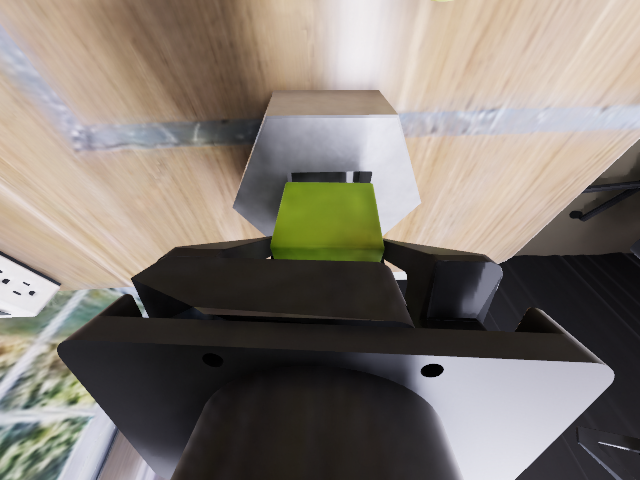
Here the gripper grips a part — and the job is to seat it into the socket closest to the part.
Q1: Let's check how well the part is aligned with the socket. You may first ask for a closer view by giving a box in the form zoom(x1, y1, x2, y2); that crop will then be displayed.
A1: zoom(260, 140, 410, 290)
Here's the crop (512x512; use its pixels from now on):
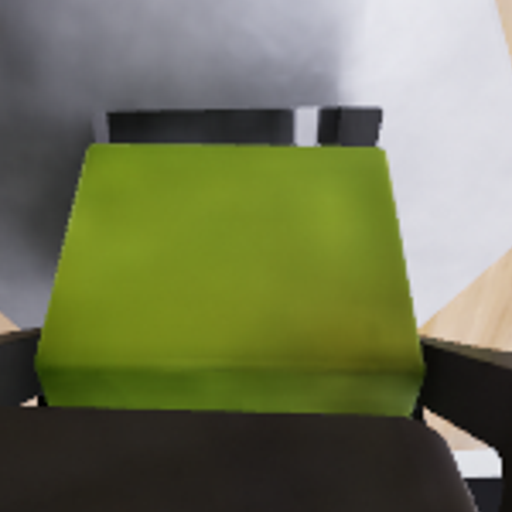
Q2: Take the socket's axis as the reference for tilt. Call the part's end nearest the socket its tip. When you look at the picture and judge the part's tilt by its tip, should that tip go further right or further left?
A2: The tip should go further left.
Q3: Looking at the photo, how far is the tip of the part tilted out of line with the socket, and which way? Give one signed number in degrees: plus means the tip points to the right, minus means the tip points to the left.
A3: 6°
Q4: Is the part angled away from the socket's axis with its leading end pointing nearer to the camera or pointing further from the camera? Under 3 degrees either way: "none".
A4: none
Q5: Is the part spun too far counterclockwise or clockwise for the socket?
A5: Counterclockwise
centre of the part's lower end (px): (234, 250)
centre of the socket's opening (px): (233, 223)
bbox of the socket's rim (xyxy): [91, 106, 385, 315]
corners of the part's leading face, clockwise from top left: (86, 139), (387, 143), (348, 336), (119, 331)
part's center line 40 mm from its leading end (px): (229, 402)
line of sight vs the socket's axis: 40 degrees
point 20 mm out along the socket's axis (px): (241, 286)
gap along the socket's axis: 8.7 mm
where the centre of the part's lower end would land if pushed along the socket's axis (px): (231, 225)
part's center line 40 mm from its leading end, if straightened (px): (251, 397)
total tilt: 6 degrees
